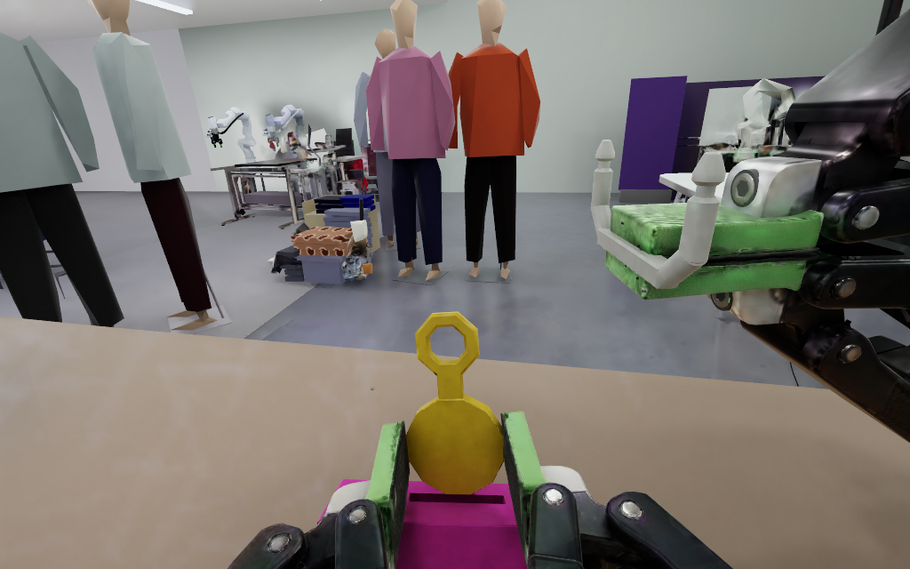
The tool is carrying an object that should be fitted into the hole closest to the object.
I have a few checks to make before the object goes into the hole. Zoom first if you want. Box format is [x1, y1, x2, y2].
[350, 269, 650, 569]
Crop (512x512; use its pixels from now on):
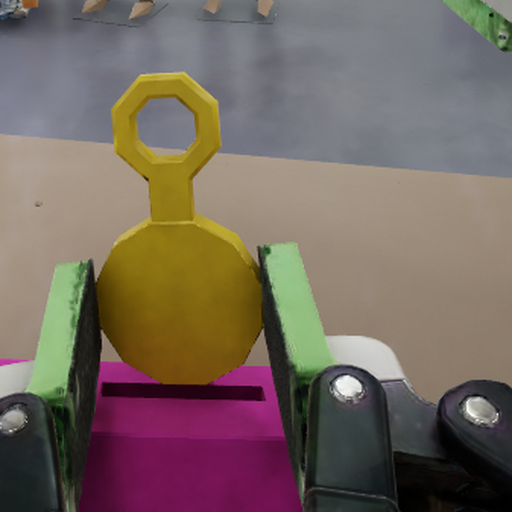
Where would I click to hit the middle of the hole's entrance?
(182, 391)
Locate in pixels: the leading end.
(186, 377)
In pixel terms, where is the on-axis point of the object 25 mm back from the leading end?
(177, 267)
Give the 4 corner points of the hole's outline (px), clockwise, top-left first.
(101, 381), (262, 386), (266, 401), (98, 396)
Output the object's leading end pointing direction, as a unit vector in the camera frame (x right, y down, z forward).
[0.08, 0.99, 0.06]
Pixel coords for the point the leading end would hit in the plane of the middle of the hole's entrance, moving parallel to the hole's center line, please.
(185, 396)
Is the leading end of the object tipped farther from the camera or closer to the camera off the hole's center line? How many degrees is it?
6° farther
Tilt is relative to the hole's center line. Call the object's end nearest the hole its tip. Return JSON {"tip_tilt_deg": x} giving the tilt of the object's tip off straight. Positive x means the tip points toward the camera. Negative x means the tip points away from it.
{"tip_tilt_deg": -6}
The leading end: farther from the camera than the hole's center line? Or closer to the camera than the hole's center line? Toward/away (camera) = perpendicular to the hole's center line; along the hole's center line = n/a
Closer
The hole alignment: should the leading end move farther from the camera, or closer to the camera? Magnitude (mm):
2.2 mm farther
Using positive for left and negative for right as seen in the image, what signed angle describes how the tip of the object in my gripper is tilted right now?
-7°
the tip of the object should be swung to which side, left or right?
left
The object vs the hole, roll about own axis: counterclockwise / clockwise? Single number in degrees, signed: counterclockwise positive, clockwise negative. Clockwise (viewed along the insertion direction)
-11
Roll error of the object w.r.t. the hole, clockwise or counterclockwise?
Clockwise
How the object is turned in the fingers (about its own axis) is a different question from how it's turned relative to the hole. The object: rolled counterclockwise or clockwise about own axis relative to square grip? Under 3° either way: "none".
Clockwise
